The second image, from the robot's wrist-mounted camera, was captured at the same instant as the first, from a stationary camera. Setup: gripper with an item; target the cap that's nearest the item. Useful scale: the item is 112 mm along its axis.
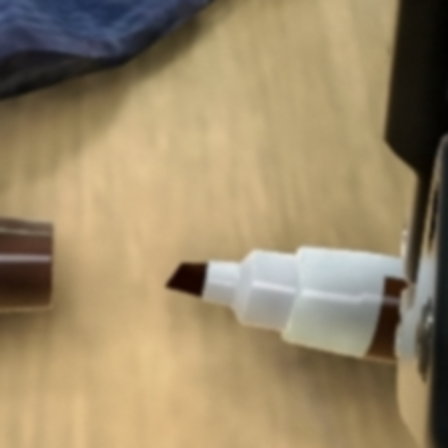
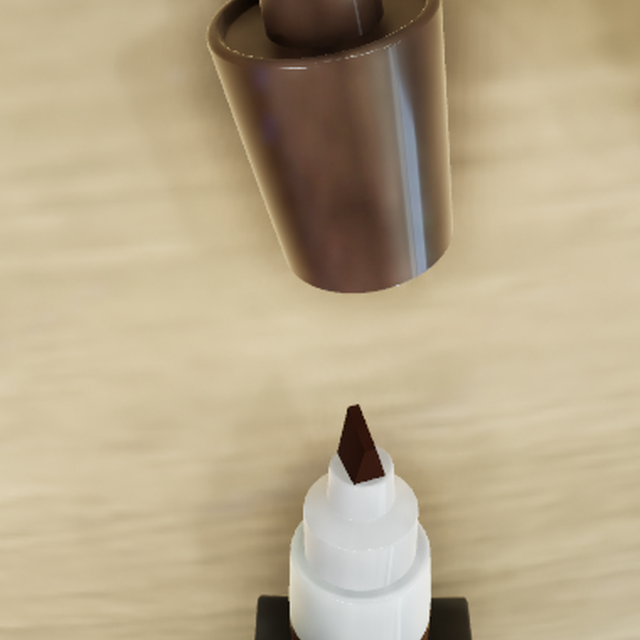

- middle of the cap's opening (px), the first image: (52, 265)
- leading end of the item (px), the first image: (166, 276)
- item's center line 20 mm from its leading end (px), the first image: (287, 295)
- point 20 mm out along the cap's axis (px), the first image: (166, 267)
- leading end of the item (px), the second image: (360, 417)
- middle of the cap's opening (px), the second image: (369, 239)
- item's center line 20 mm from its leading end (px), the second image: (358, 540)
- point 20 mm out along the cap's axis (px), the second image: (401, 393)
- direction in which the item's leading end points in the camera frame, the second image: [0.04, -0.85, -0.53]
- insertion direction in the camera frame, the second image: [-0.14, -0.83, -0.54]
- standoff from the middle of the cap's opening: 19.5 mm
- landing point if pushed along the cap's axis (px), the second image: (322, 267)
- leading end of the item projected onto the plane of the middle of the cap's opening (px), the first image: (52, 274)
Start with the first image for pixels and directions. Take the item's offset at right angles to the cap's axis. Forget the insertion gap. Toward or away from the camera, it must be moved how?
Away from the camera
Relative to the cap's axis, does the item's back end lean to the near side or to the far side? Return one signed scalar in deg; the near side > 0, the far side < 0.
+7
